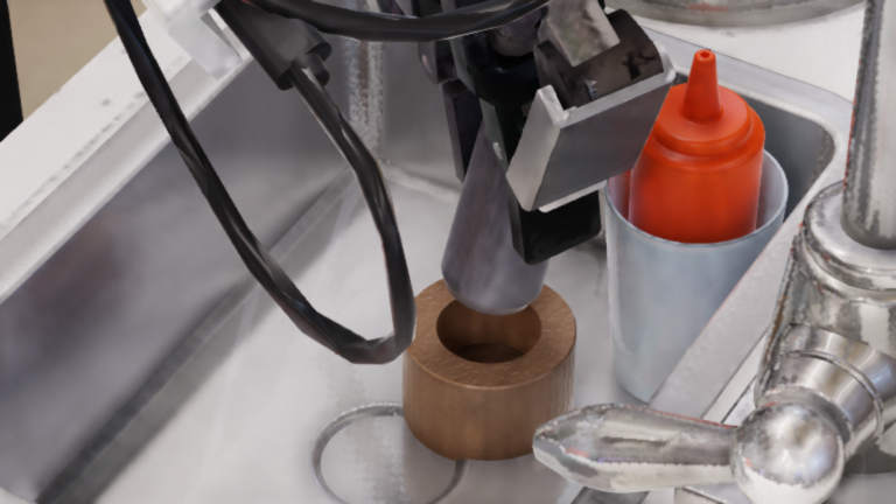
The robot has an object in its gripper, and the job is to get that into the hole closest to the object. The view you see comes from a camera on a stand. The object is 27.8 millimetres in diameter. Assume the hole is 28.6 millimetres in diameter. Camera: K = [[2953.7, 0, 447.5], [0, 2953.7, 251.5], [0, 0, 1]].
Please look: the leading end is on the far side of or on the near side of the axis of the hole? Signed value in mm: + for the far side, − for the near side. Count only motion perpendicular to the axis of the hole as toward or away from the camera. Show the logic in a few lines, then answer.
Leading end at [487, 286], hole at [489, 327]
Gap along the axis ≈ 10.6 mm
Pushed straight in, it lands at [487, 316]
Its miss has a component of 10.9 px to the far side
Scale that way ≈ 2.51 px/mm
Offset = 10.9 / 2.51 = 4.3 mm
=> 4.3
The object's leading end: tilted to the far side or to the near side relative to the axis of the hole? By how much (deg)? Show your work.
If it were straight, the object would be seen about 48° from end-on
It's seen about 53° from end-on
Its top leans 53 - 48 = 5° to the far side, so its leading end points to the near side
=> Near side, 5 degrees
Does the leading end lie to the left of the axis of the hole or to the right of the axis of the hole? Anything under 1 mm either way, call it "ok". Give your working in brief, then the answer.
Leading end at [487, 286], hole at [489, 327]
Gap along the axis ≈ 10.6 mm
Pushed straight in, it lands at [487, 316]
Its miss has a component of 1.7 px left
Scale that way ≈ 3.7 px/mm
Offset = 1.7 / 3.7 = 0.5 mm
=> ok
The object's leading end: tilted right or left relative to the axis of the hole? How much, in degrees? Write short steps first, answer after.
Leading end at [487, 286]
20 mm back along its center line: [505, 228]
If it were straight, that would be at [488, 230]
The difference has a component of 16.6 px right
At about 3.79 px/mm, that's 16.6 / 3.79 = 4.4 mm
Its top leans asin(4.4 / 20) = 13° that way, so its leading end points left
=> Left, 13 degrees
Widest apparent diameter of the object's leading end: 93 px
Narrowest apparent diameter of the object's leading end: 55 px
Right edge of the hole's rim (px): [542, 327]
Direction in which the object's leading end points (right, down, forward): [-0.22, 0.78, 0.59]
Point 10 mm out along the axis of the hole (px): [489, 299]
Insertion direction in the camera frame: [0.00, 0.75, 0.66]
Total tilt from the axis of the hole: 13 degrees
